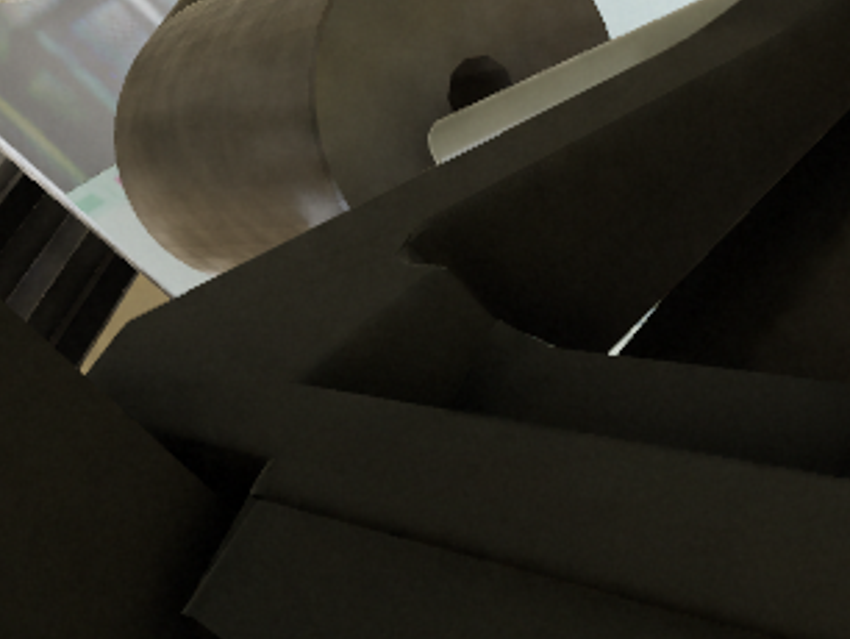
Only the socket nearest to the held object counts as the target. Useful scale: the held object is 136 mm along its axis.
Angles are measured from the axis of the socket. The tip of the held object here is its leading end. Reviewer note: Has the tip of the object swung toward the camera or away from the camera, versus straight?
The tip has swung 31° toward the camera.

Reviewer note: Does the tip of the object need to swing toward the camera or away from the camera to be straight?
The tip needs to swing 31° away from the camera.

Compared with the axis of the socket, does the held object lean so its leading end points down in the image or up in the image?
Down

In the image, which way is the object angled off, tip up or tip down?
Tip down

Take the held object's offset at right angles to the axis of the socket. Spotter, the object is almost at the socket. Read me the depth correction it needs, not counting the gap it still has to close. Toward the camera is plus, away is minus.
-7 mm

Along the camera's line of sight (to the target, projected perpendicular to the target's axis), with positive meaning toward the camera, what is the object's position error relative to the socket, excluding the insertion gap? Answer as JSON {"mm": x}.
{"mm": 7}

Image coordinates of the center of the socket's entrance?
(481, 94)

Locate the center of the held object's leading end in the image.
(442, 150)

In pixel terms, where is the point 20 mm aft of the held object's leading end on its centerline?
(631, 65)

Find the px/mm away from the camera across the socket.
8.5

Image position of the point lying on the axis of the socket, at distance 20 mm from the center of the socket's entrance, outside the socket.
(613, 72)

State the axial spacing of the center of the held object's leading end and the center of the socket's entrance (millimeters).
2 mm

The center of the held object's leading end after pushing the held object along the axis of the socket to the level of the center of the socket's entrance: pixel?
(429, 152)

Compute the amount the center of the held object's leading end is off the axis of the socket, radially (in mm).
8 mm

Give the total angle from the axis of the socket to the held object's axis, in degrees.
34°
